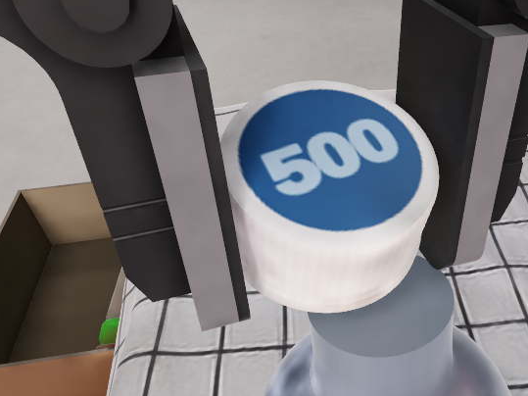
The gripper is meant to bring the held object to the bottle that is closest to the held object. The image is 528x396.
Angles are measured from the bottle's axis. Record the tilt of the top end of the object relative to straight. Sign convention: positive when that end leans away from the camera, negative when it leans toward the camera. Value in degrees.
-17°
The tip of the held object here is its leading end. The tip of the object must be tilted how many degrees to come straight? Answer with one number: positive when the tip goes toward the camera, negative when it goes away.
+17°
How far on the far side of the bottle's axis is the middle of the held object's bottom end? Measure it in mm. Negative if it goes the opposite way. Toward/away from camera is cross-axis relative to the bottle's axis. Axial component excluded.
5.6
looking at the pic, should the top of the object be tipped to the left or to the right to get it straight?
left
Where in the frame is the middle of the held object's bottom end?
(323, 225)
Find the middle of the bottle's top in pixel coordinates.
(380, 297)
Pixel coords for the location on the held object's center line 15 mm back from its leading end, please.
(331, 164)
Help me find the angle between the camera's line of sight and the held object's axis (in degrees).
34 deg
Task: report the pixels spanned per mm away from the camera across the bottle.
4.3
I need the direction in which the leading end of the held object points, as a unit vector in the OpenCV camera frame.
[-0.18, 0.50, 0.85]
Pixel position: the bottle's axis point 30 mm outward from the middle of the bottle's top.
(373, 143)
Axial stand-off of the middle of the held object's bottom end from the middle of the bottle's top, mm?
12.3 mm
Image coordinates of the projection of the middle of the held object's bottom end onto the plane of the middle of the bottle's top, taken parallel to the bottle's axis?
(330, 279)
